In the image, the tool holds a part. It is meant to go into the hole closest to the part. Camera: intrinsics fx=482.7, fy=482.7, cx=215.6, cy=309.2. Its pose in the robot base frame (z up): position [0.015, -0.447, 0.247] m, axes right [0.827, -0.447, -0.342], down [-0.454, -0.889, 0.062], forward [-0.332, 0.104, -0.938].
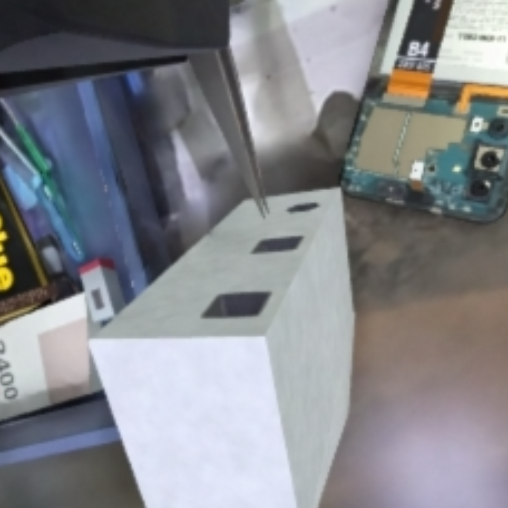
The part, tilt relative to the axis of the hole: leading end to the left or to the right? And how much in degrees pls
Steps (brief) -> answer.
Leading end at (266, 216)
30 mm back along its center line: (233, 121)
If it were straight, that would be at (249, 111)
The difference has a component of 16.5 px to the left
At about 3.69 px/mm, that's 16.5 / 3.69 = 4.5 mm
Its back end leans asin(4.5 / 30) = 9° that way, so its leading end points to the right
Final answer: right, 9°
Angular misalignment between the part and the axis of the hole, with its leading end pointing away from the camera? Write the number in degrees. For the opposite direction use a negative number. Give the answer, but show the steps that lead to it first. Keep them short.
If it were straight, the part would be seen about 76° from end-on
It's seen about 62° from end-on
Its back end leans 76 - 62 = 14° nearer to the camera, so its leading end points further from the camera
Final answer: 14
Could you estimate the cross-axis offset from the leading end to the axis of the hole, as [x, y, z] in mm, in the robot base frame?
[1.8, -0.1, -1.6]
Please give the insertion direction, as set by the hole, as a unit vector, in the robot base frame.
[-0.37, -0.85, -0.38]
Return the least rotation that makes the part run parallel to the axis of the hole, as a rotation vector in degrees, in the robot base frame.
[-14, 8, -5]
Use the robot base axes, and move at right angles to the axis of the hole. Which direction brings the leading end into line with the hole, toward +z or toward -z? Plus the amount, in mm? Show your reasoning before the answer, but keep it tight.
Move to the right ≈ 2.1 mm, along [0.93, -0.31, -0.21]
Move further from the camera ≈ 1.3 mm, along [-0.06, 0.44, -0.90]
z: 2.1 × -0.21 + 1.3 × -0.9 = -1.6 mm
Final answer: -z, 1.6 mm
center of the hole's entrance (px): (277, 244)
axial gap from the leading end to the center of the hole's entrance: 9.8 mm
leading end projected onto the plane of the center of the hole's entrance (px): (271, 246)
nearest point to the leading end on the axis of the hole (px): (273, 213)
